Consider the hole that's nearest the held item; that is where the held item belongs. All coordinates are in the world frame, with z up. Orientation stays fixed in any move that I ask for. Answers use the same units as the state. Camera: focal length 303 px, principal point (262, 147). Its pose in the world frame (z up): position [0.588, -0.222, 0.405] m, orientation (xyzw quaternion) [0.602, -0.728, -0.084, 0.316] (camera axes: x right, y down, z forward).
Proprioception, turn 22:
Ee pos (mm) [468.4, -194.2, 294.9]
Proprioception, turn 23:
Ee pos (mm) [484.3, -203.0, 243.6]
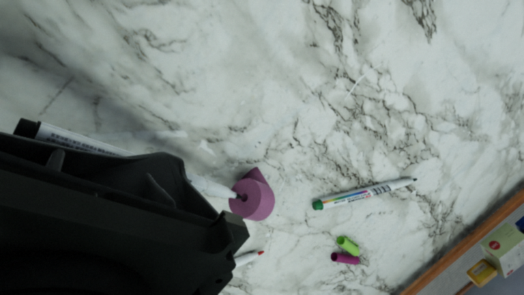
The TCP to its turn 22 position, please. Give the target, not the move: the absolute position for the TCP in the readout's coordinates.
[468.4, -194.2, 294.9]
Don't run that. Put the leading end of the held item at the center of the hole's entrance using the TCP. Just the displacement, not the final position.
[-1.7, -2.0, -1.0]
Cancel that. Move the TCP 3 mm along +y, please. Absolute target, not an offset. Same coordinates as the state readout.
[484.3, -200.0, 243.6]
